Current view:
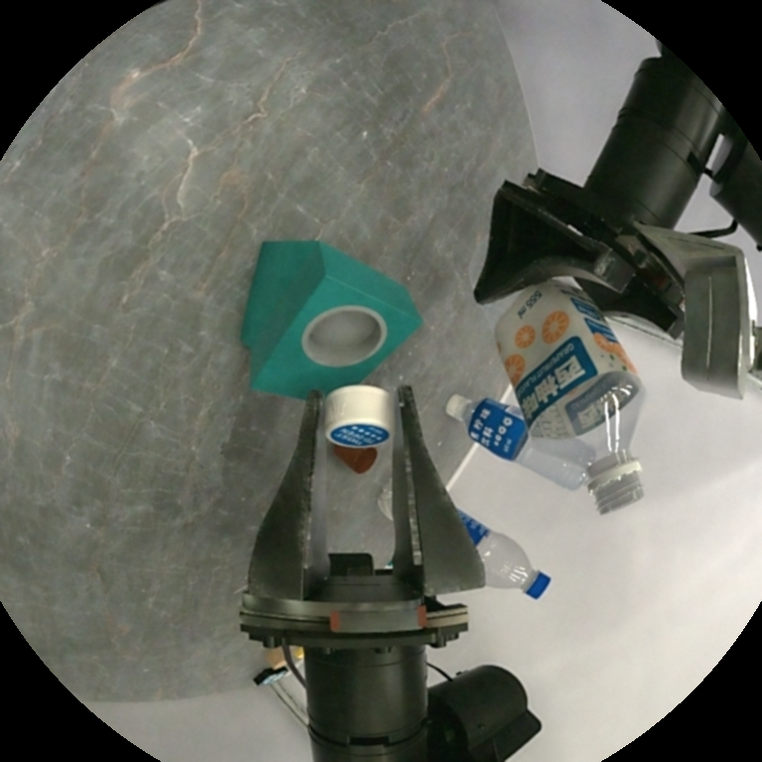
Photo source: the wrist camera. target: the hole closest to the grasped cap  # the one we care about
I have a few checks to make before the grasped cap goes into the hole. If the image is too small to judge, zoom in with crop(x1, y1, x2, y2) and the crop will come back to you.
crop(240, 250, 460, 470)
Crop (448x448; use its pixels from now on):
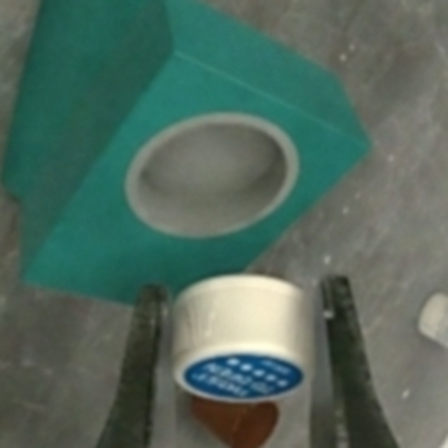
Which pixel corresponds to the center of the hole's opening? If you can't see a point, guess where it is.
(213, 181)
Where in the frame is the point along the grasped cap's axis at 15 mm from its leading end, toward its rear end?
(243, 375)
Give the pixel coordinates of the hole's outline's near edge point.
(200, 125)
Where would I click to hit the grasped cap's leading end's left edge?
(174, 315)
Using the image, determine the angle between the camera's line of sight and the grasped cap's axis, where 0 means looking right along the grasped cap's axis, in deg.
61.7 degrees
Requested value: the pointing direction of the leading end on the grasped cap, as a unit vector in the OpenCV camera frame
[-0.03, -0.84, 0.54]
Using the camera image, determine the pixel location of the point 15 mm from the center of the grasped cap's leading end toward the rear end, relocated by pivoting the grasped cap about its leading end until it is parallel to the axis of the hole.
(258, 372)
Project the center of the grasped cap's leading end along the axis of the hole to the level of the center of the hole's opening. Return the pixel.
(222, 226)
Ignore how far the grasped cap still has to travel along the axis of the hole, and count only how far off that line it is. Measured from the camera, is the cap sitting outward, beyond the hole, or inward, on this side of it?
Outward
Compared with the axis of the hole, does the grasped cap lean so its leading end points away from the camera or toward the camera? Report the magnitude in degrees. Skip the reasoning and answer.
toward, 1.6 degrees
